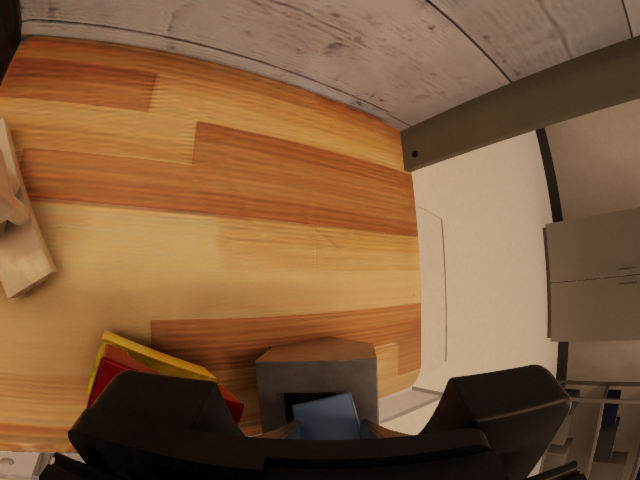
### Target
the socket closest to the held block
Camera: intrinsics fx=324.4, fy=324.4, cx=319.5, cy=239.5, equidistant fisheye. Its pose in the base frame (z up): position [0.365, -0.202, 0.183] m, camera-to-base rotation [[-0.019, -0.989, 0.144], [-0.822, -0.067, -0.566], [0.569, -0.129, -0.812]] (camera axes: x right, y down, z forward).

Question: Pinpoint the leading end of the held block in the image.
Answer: (328, 422)

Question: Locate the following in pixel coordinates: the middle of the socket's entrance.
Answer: (307, 418)

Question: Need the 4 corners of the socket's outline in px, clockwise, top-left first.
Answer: (275, 392), (335, 392), (338, 442), (280, 442)

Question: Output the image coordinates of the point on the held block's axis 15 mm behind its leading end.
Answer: (327, 436)

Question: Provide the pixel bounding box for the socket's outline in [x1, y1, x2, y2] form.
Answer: [275, 392, 338, 442]

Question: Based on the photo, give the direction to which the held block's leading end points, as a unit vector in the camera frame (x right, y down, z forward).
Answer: [0.05, 0.11, 0.99]

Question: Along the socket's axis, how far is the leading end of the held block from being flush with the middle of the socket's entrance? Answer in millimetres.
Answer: 3.0 mm

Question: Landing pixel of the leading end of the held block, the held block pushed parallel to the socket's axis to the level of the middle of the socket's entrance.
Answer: (329, 420)

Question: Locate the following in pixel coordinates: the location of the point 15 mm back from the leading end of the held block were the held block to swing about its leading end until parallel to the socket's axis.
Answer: (326, 436)

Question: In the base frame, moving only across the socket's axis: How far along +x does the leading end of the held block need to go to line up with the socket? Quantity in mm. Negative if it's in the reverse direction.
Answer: 0.5

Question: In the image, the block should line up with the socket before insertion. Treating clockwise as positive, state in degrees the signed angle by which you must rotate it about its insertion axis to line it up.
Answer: +12°

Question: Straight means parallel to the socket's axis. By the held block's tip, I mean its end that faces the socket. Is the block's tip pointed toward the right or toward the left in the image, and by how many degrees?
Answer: Toward the left, 3°

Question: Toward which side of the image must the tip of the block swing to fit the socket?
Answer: Right

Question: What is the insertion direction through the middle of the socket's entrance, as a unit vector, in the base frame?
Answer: [0.02, -0.66, -0.75]

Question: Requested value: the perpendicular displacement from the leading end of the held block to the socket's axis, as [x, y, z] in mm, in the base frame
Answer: [0.5, 8.5, -7.4]

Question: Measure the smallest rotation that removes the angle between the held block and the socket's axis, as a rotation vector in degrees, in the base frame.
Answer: [-3, 0, 0]
